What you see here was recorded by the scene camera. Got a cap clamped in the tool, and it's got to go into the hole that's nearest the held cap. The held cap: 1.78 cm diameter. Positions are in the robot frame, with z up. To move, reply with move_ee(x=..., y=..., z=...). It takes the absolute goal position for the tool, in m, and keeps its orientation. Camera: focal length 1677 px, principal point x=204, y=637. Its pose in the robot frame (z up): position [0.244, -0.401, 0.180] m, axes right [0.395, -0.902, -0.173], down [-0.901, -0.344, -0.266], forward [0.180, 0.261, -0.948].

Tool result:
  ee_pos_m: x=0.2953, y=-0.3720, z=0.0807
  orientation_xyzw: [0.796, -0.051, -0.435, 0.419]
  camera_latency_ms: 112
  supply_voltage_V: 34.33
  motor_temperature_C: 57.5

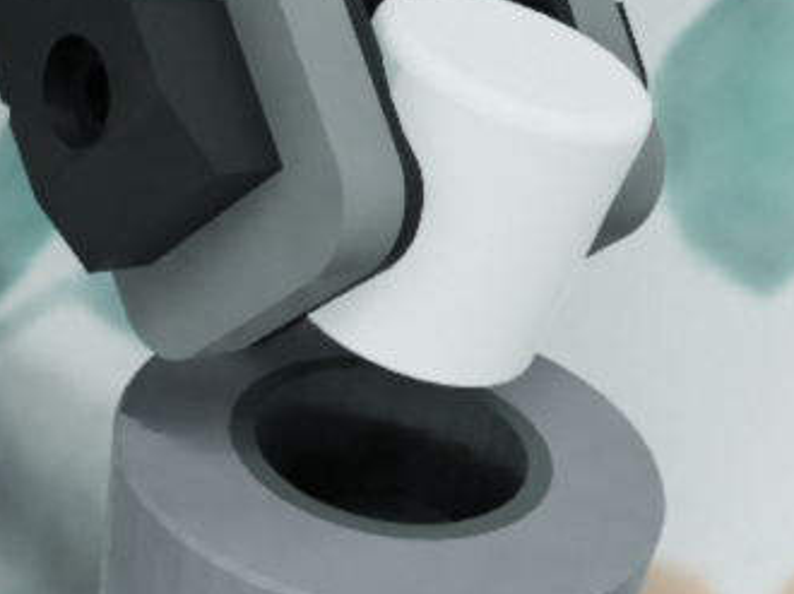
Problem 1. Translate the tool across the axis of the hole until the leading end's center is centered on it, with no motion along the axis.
move_ee(x=0.2967, y=-0.3724, z=0.0796)
